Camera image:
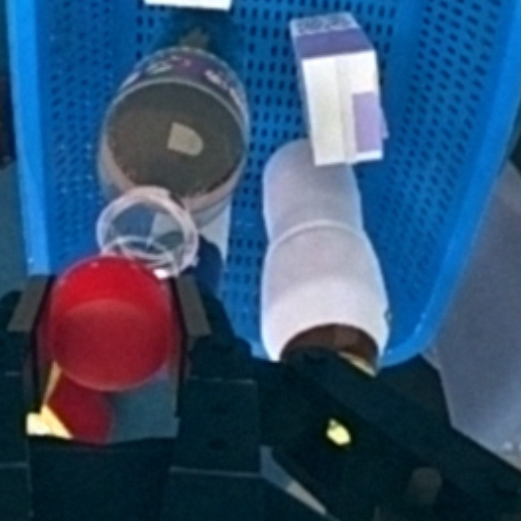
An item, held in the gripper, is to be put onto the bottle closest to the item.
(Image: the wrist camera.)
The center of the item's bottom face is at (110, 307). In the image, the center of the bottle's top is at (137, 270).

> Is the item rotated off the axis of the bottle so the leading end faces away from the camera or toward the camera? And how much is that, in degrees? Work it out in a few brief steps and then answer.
Leading end at (110, 307)
10 mm back along its center line: (110, 329)
If it were straight, that would be at (102, 334)
The difference has a component of 5.6 px toward the camera
At about 2.8 px/mm, that's 5.6 / 2.8 = 2.0 mm
Its tail end leans asin(2.0 / 10) = 12° that way, so its leading end points away from the camera
=> away, 12°

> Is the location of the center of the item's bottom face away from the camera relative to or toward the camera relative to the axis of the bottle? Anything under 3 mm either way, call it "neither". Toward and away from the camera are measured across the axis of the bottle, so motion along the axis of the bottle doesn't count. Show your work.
Leading end at (110, 307), bottle at (137, 270)
Gap along the axis ≈ 26.1 mm
Pushed straight on, it lands at (130, 248)
Its miss has a component of 18.7 px toward the camera
Scale that way ≈ 2.63 px/mm
Offset = 18.7 / 2.63 = 7.1 mm
=> toward

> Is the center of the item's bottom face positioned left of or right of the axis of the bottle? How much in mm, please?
left, 4.0 mm

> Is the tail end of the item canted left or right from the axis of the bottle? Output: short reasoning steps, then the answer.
Leading end at (110, 307)
10 mm back along its center line: (110, 329)
If it were straight, that would be at (102, 334)
The difference has a component of 6.6 px right
At about 4.1 px/mm, that's 6.6 / 4.1 = 1.6 mm
Its tail end leans asin(1.6 / 10) = 9° that way, so its leading end points left
=> right
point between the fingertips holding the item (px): (111, 317)
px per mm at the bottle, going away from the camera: 2.6
